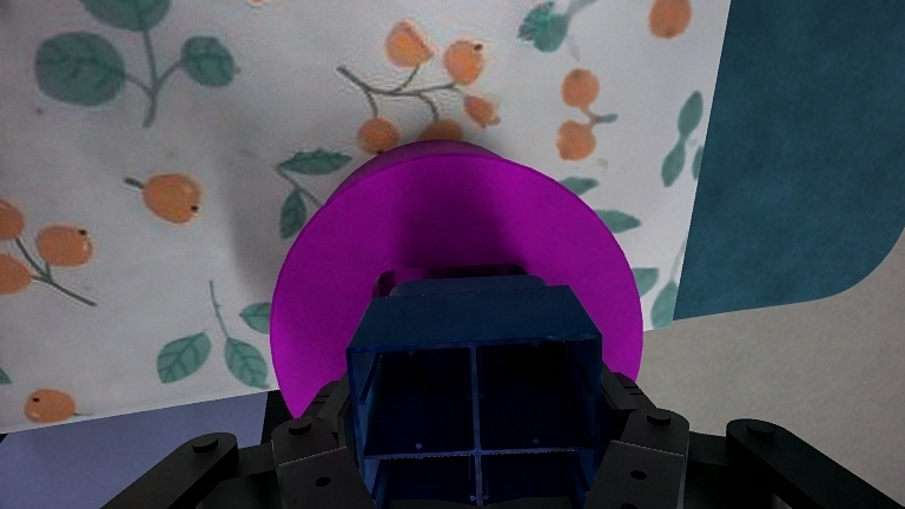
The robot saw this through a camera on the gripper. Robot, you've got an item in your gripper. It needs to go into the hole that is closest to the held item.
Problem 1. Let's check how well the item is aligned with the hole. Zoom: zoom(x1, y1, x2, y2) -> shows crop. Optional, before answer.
zoom(310, 199, 620, 509)
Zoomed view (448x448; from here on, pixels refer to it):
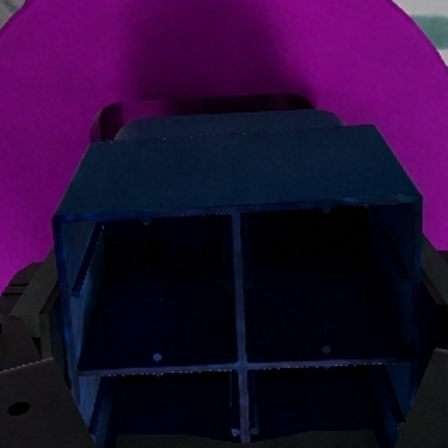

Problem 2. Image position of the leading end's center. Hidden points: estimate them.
(234, 222)

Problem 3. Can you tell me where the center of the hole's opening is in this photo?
(209, 209)

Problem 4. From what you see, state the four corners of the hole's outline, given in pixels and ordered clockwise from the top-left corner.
(86, 104), (319, 90), (326, 309), (106, 319)

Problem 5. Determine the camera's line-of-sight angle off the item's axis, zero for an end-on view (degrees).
27

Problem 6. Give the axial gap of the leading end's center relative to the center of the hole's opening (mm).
8.2

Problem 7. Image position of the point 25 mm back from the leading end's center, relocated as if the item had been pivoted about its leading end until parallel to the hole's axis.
(237, 265)

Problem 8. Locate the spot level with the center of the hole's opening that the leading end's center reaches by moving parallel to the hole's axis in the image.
(234, 210)

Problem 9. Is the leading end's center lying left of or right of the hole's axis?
Right

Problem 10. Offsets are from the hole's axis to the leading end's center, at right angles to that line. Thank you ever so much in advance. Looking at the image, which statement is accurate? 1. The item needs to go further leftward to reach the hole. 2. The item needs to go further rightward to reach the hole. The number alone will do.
1

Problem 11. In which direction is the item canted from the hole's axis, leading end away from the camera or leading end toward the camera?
Toward

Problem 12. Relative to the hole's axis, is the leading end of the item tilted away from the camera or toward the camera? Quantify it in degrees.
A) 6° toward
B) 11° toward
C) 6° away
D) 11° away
A

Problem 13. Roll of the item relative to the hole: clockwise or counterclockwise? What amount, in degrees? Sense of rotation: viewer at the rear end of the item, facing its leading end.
1° clockwise
